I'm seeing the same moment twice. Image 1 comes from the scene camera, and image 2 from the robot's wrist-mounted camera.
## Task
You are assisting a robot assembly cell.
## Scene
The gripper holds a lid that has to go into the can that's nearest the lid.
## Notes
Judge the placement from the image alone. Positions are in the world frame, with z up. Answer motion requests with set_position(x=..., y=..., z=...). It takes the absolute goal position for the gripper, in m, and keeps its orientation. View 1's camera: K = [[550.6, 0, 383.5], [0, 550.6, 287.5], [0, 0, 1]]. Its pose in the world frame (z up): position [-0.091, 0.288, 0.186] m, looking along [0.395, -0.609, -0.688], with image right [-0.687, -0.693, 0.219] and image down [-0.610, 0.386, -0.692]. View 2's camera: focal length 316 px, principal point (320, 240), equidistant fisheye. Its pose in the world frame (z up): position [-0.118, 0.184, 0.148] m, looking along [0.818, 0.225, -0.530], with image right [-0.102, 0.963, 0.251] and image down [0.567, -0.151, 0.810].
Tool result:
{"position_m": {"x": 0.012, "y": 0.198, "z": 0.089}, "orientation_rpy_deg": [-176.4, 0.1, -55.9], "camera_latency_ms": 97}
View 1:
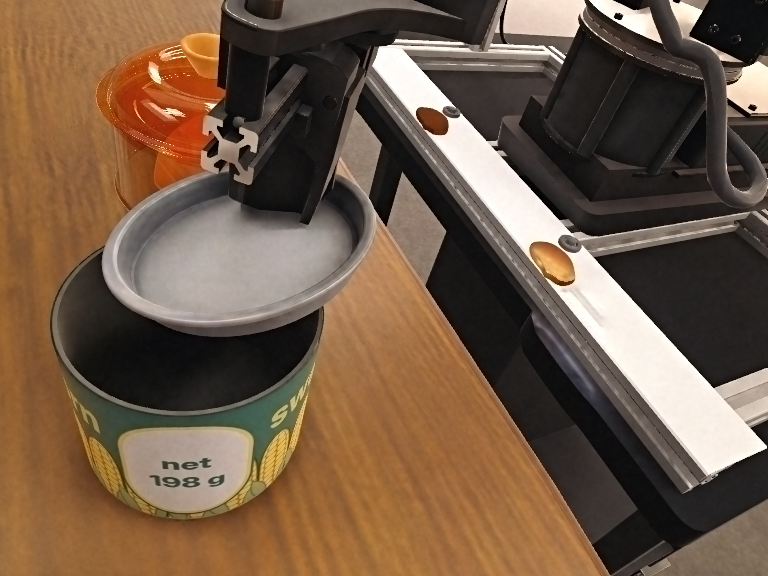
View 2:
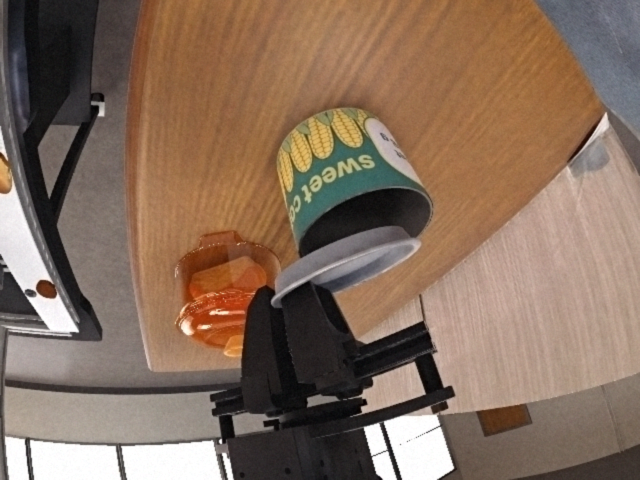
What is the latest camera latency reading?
97 ms
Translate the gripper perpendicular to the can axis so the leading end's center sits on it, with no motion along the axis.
set_position(x=0.011, y=0.214, z=0.089)
